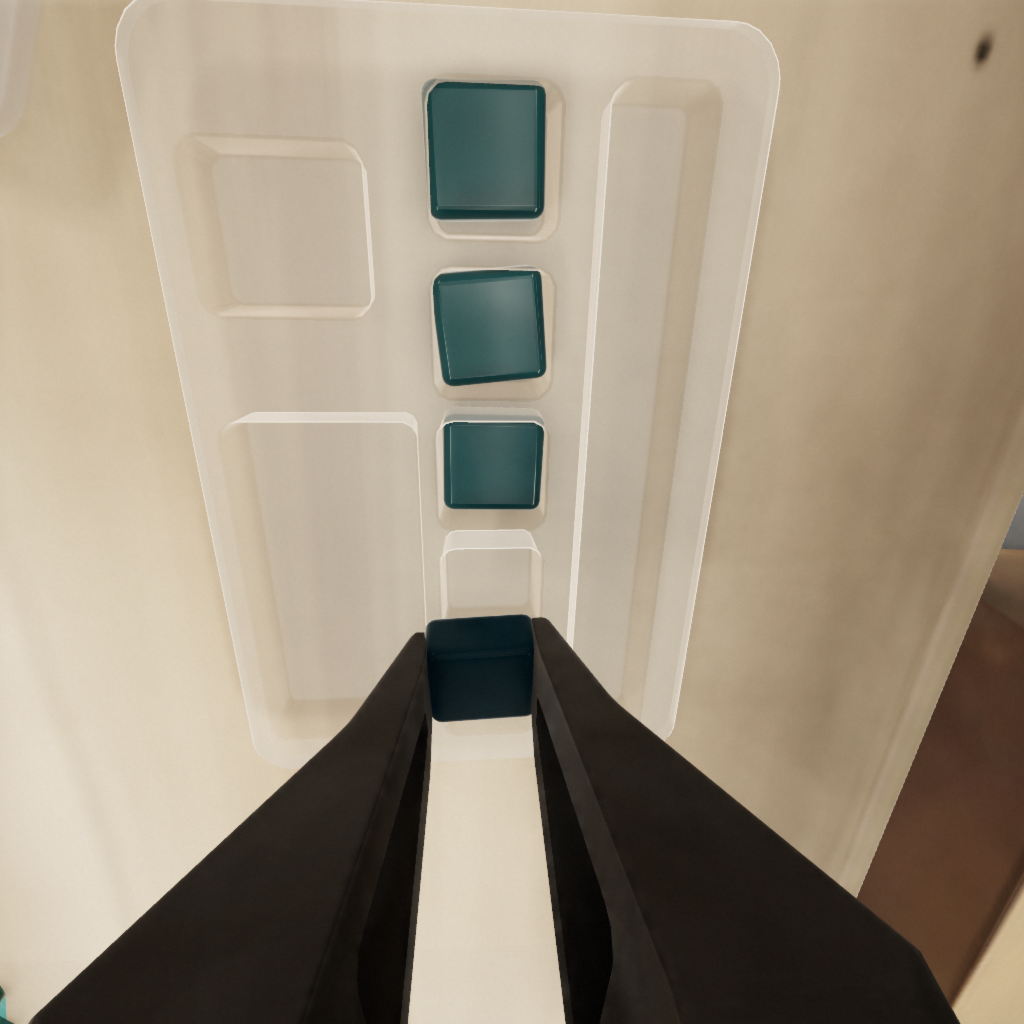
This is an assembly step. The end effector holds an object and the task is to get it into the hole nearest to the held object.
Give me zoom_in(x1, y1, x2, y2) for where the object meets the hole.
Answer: zoom_in(330, 490, 600, 760)
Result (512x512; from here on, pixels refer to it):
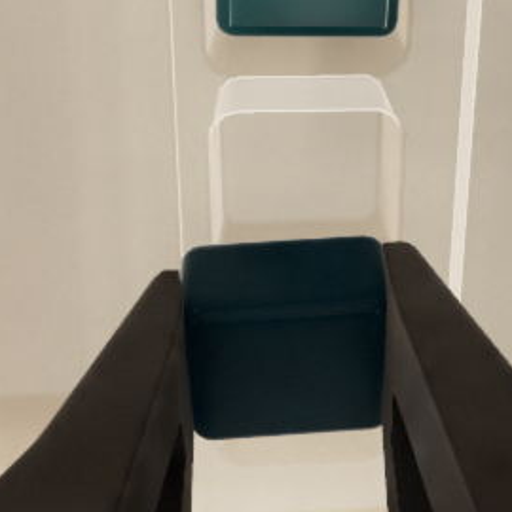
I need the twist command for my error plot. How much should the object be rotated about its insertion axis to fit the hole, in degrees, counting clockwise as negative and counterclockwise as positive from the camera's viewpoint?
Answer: -3°
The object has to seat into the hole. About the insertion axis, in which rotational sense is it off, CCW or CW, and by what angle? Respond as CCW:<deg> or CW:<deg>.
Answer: CCW:3
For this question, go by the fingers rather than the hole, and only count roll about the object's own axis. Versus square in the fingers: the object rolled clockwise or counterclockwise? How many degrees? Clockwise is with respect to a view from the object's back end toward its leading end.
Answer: counterclockwise, 1 deg
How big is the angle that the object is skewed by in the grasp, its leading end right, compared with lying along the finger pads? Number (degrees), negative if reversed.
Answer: -1
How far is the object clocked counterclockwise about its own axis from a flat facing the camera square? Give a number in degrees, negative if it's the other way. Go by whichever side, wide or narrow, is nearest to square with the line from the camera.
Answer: 0
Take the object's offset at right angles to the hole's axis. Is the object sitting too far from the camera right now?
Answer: Yes
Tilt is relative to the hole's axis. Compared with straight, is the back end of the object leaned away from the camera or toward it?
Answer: Away from the camera
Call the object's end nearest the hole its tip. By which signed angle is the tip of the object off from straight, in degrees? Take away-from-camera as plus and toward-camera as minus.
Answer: -11°
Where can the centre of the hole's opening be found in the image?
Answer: [306, 201]
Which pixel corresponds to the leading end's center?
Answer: [286, 301]
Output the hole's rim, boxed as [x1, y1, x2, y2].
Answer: [206, 111, 405, 287]
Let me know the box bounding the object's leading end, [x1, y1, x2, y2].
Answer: [180, 225, 383, 370]
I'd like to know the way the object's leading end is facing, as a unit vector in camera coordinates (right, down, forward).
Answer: [-0.08, -0.57, 0.82]
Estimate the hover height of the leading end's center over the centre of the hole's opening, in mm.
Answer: 15 mm
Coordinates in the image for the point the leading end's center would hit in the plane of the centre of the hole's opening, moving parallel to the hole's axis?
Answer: [281, 223]
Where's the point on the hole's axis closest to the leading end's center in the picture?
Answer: [313, 278]
